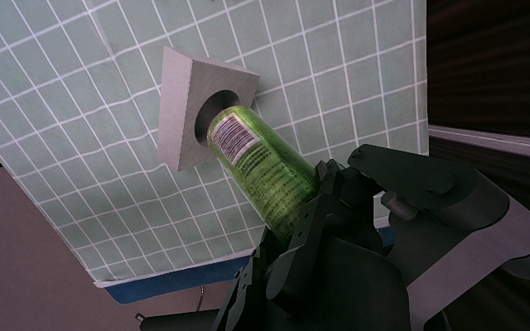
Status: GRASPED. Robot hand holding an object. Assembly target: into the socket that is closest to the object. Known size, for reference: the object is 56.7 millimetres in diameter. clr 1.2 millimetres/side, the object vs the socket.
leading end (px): (230, 129)
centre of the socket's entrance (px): (220, 120)
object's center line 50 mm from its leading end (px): (260, 161)
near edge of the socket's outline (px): (200, 108)
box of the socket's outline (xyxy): [194, 89, 240, 147]
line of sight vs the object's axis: 48 deg
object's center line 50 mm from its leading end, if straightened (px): (271, 154)
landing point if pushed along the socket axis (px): (224, 125)
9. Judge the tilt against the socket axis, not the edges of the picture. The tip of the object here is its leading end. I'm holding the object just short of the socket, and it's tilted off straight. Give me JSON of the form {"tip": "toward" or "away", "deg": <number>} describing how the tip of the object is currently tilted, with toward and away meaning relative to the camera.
{"tip": "away", "deg": 11}
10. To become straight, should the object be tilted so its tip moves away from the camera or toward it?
It should be tilted so its tip moves toward the camera.
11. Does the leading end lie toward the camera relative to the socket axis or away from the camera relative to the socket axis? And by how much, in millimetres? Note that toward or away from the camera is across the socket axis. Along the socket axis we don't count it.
away, 10.5 mm
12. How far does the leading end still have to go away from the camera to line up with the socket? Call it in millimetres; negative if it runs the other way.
-10.5
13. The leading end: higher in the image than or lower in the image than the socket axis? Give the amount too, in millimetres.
lower, 1.4 mm
